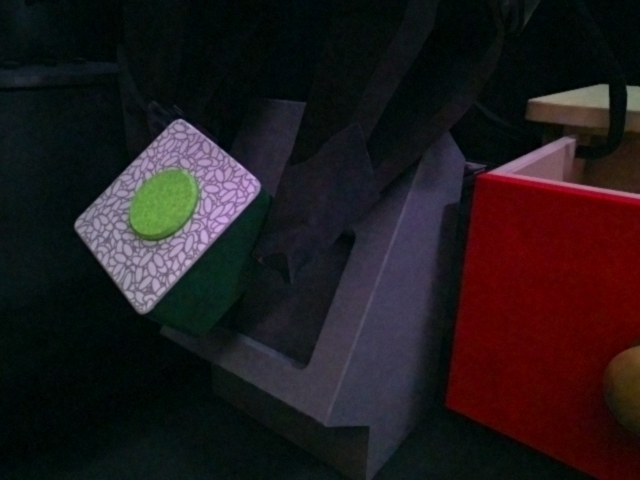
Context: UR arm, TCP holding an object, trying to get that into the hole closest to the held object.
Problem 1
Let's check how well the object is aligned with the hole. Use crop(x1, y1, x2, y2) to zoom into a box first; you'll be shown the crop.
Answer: crop(10, 160, 330, 480)
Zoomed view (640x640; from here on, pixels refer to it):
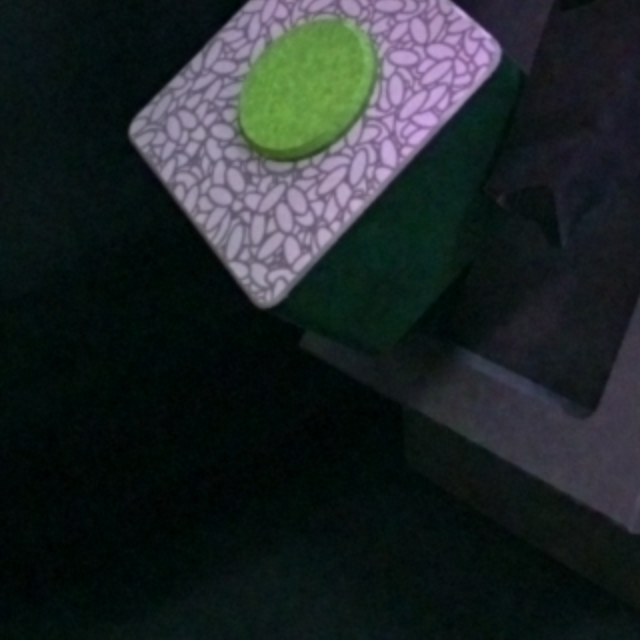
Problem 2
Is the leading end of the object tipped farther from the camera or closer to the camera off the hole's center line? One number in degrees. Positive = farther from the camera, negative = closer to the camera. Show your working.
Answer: Leading end at [401, 168]
20 mm back along its center line: [309, 97]
If it were straight, that would be at [285, 118]
The difference has a component of 10.6 px closer to the camera
At about 5.59 px/mm, that's 10.6 / 5.59 = 1.9 mm
Its rear end leans asin(1.9 / 20) = 5° that way, so its leading end points farther from the camera
Answer: 5
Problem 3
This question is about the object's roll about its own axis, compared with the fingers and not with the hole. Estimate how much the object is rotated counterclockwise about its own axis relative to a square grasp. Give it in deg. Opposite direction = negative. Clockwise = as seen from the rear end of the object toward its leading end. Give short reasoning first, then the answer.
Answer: Across its leading end, its midline runs from [301, 276] to [499, 63]
Square in the fingers, that would run from [325, 296] to [473, 49]
So it's rolled about 16° clockwise
Answer: -16
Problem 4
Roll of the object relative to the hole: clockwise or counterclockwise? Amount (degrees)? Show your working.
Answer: Across its leading end, its midline runs from [301, 276] to [499, 63]
Matched to the hole, that would run from [329, 298] to [469, 47]
So it's rolled about 18° clockwise
Answer: 18° clockwise
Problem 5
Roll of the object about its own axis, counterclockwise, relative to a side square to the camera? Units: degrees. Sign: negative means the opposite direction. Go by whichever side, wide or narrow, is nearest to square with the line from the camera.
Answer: -5
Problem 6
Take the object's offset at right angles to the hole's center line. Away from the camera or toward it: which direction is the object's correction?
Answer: Toward the camera.
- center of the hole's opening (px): [533, 237]
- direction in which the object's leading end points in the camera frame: [0.35, 0.42, 0.84]
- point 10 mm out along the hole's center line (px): [493, 220]
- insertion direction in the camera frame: [0.49, 0.29, 0.82]
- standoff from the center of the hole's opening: 25.0 mm
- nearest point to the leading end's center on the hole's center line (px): [423, 192]
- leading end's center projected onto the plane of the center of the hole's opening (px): [512, 215]
